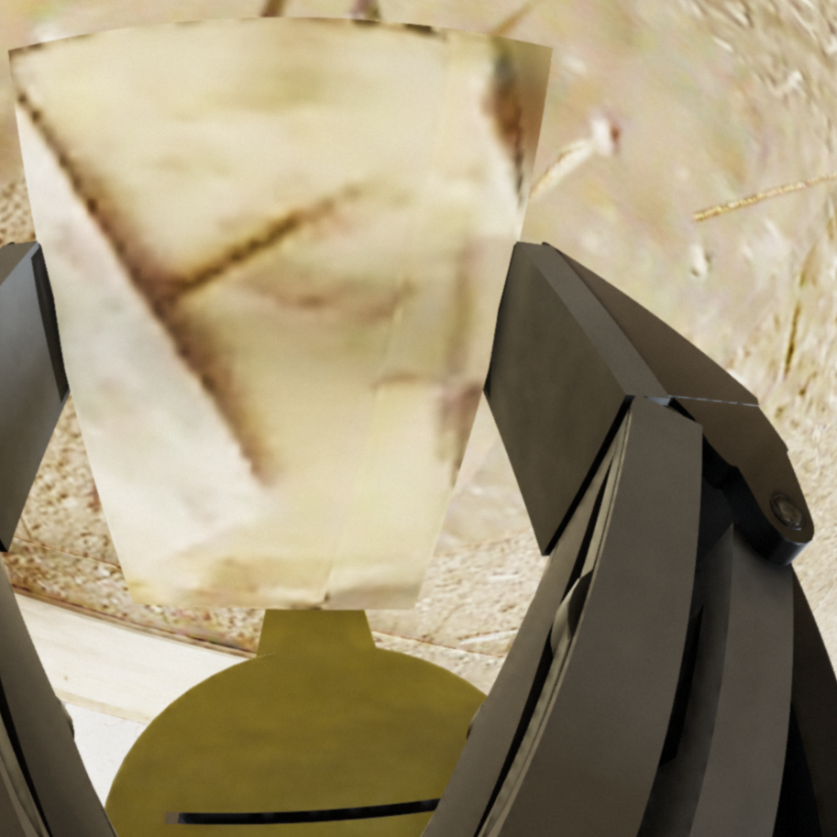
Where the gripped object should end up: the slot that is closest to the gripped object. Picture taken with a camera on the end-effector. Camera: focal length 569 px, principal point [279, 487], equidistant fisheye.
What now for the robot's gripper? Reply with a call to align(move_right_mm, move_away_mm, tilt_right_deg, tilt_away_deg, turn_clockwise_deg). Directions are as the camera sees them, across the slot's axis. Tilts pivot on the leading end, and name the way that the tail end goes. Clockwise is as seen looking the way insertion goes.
align(1.8, -33.2, -8, 1, 1)
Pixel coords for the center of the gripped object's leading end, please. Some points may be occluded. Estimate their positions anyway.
[273, 606]
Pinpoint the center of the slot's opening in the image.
[321, 815]
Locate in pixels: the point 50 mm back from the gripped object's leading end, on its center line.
[277, 388]
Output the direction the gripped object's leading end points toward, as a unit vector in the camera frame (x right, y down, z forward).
[-0.02, 0.83, 0.56]
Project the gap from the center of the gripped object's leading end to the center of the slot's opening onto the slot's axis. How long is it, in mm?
36.9 mm
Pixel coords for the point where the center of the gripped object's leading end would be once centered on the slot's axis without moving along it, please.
[307, 736]
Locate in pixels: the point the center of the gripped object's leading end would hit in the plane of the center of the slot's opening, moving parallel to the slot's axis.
[292, 703]
